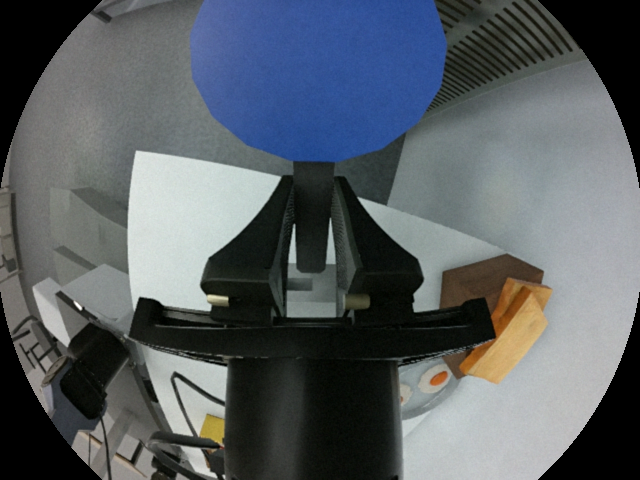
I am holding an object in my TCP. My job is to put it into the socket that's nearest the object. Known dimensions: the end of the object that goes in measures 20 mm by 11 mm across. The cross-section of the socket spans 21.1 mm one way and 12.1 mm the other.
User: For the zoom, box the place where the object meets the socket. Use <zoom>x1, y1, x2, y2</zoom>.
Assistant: <zoom>260, 190, 380, 310</zoom>
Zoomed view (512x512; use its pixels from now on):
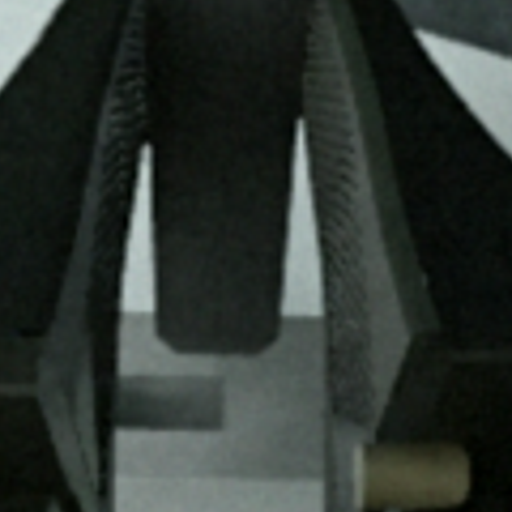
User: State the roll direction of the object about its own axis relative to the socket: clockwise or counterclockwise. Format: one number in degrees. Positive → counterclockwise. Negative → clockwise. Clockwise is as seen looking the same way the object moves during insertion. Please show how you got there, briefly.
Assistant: Across its leading end, its midline runs from (172, 344) to (261, 345)
Matched to the socket, that would run from (172, 344) to (261, 345)
So it's rolled about 0°
Answer: 0
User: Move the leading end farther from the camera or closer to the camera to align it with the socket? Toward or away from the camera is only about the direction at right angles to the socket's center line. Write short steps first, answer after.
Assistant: Leading end at (217, 345), socket at (168, 402)
Gap along the axis ≈ 15.0 mm
Pushed straight in, it lands at (214, 395)
Its miss has a component of 8.3 px farther from the camera
Scale that way ≈ 4.56 px/mm
Offset = 8.3 / 4.56 = 1.8 mm
Answer: closer
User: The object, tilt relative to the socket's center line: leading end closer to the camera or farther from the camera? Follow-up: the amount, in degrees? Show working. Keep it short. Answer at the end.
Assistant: If it were straight, the object would be seen about 37° from end-on
It's seen about 41° from end-on
Its back end leans 41 - 37 = 4° farther from the camera, so its leading end points closer to the camera
Answer: closer, 4°
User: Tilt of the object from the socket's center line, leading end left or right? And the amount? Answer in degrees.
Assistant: right, 1°
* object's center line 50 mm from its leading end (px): (223, 98)
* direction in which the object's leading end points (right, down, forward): [-0.04, 0.75, 0.66]
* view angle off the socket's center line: 34°
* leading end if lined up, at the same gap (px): (167, 352)
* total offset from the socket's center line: 8.6 mm
